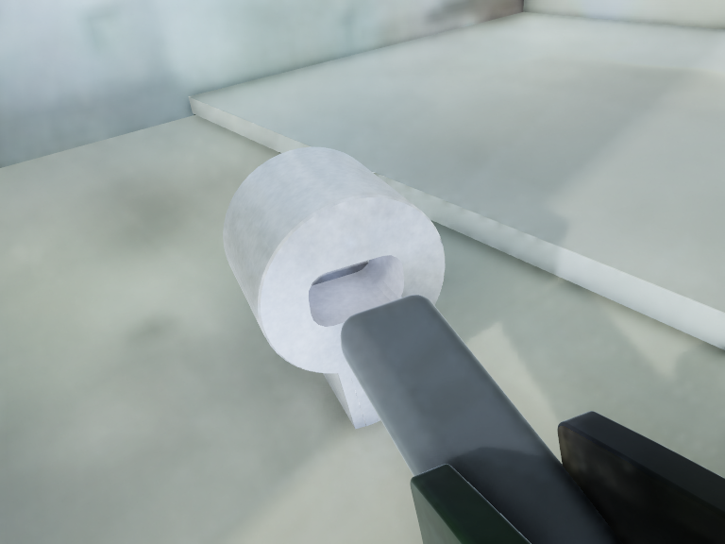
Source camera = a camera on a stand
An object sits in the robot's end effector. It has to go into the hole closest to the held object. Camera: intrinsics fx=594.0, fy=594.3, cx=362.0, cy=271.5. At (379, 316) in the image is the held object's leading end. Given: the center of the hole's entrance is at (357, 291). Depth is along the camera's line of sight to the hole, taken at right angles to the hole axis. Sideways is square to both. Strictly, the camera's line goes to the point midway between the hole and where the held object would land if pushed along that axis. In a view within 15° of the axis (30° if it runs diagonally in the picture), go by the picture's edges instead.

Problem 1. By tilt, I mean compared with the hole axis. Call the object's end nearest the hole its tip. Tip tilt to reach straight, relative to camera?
9.4° away from the camera.

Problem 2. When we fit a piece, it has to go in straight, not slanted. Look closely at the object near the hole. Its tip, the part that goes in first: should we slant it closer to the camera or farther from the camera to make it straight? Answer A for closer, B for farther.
B

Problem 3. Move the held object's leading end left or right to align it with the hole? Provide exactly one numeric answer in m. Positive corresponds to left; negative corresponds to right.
0.0002

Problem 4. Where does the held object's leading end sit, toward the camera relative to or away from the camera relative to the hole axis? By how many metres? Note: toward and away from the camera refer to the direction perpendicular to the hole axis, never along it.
Away, 0.0016 m
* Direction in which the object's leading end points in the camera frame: [-0.42, -0.59, 0.69]
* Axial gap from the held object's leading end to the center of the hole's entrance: 0.0111 m
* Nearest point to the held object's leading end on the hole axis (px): (376, 313)
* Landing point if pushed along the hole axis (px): (361, 294)
